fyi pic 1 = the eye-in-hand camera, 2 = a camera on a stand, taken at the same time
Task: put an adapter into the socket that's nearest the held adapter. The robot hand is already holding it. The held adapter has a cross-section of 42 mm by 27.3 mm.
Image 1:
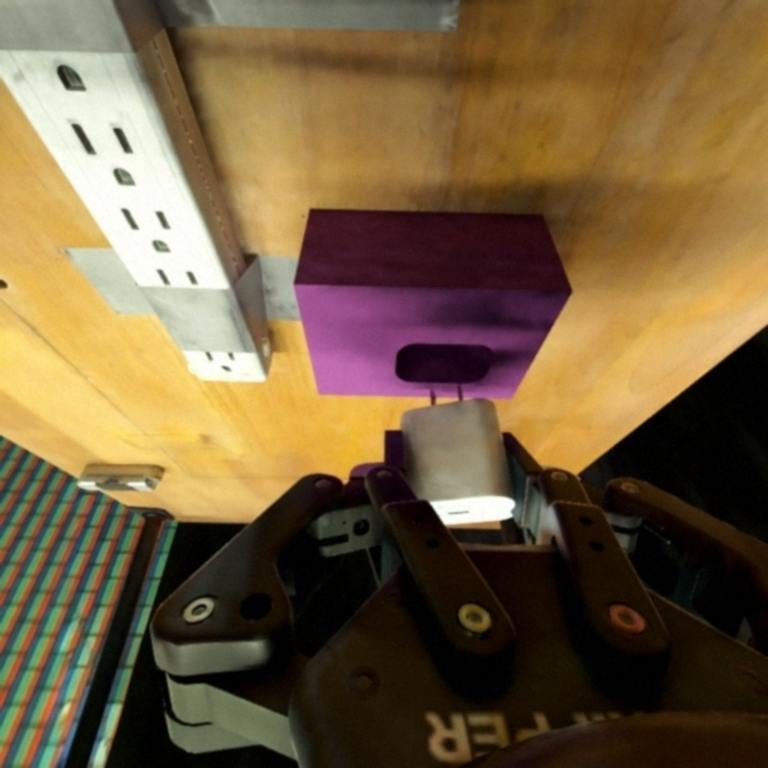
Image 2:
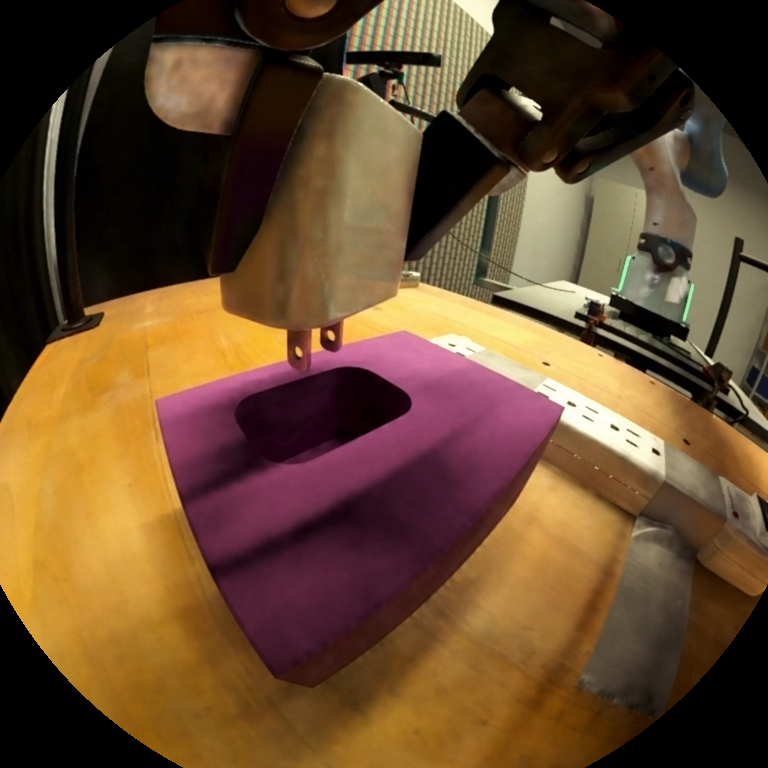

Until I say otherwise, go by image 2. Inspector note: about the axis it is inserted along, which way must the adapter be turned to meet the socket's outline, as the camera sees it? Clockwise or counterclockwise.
clockwise
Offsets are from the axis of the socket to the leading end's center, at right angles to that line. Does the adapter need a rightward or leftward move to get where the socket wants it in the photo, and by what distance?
Rightward, 2.4 mm
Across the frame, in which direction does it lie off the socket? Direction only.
left
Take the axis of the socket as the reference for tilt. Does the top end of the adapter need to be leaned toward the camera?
No
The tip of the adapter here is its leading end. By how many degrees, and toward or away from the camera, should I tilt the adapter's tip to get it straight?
1.8 degrees, toward the camera.
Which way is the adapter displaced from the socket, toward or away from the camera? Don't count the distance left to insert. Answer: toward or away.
away
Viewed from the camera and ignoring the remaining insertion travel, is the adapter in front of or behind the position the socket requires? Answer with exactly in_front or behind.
behind
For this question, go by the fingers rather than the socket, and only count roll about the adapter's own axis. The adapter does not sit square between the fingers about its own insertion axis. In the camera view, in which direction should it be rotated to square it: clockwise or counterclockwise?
Clockwise
